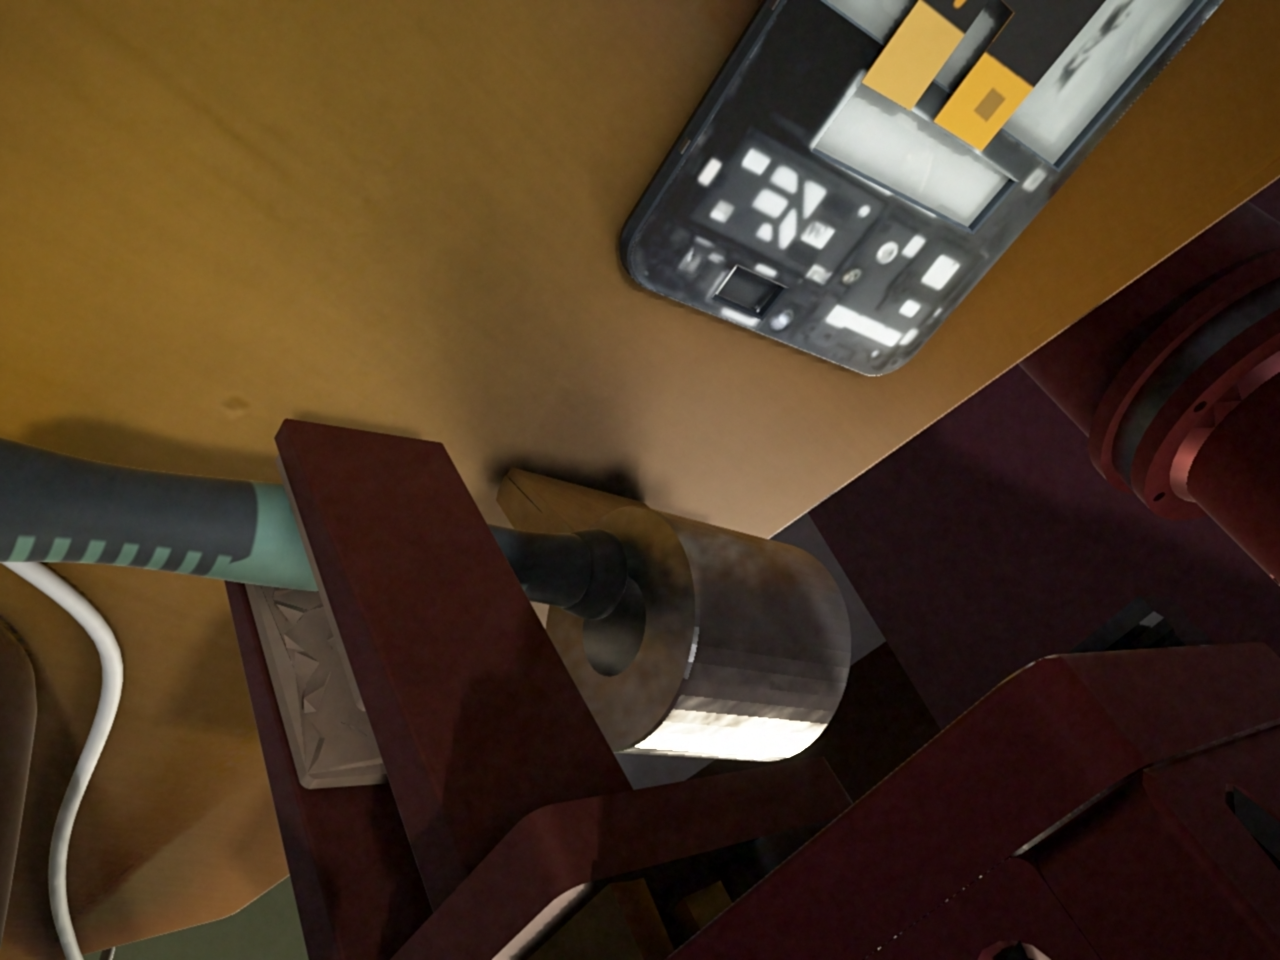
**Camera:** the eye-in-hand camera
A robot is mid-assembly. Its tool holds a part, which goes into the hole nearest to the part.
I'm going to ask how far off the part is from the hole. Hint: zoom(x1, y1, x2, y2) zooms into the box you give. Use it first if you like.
zoom(390, 380, 750, 740)
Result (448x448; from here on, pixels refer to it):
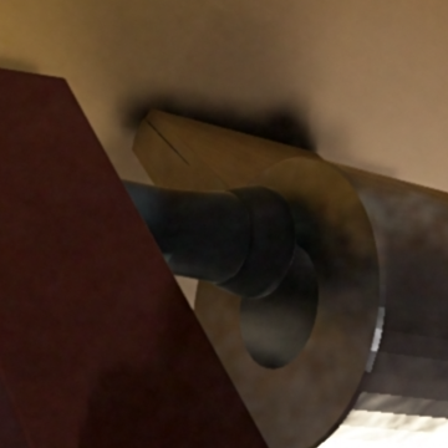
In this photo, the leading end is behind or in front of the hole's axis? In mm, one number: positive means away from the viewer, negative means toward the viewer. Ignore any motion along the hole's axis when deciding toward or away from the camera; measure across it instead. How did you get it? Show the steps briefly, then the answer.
Leading end at (269, 243), hole at (277, 304)
Gap along the axis ≈ 0.0 mm
Pushed straight in, it lands at (270, 243)
Its miss has a component of 18.3 px away from the viewer
Scale that way ≈ 4.59 px/mm
Offset = 18.3 / 4.59 = 4.0 mm
Answer: 4.0
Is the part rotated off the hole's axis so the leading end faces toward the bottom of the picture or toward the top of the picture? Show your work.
Leading end at (269, 243)
10 mm back along its center line: (210, 235)
If it were straight, that would be at (208, 231)
The difference has a component of 4.4 px toward the bottom of the picture
At about 7.86 px/mm, that's 4.4 / 7.86 = 0.6 mm
Its back end leans asin(0.6 / 10) = 3° that way, so its leading end points toward the top of the picture
Answer: up
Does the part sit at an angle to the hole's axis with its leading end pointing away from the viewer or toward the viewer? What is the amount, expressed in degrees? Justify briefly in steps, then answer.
If it were straight, the part would be seen about 53° from end-on
It's seen about 50° from end-on
Its back end leans 53 - 50 = 3° toward the viewer, so its leading end points away from the viewer
Answer: away, 3°
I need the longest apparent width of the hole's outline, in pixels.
128 px
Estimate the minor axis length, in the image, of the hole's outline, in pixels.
77 px
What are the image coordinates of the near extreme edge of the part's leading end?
(303, 248)
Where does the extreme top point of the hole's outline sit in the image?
(288, 242)
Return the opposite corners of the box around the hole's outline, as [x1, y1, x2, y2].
[239, 242, 318, 369]
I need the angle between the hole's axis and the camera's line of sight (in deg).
52°
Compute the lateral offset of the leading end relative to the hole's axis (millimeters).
8.7 mm
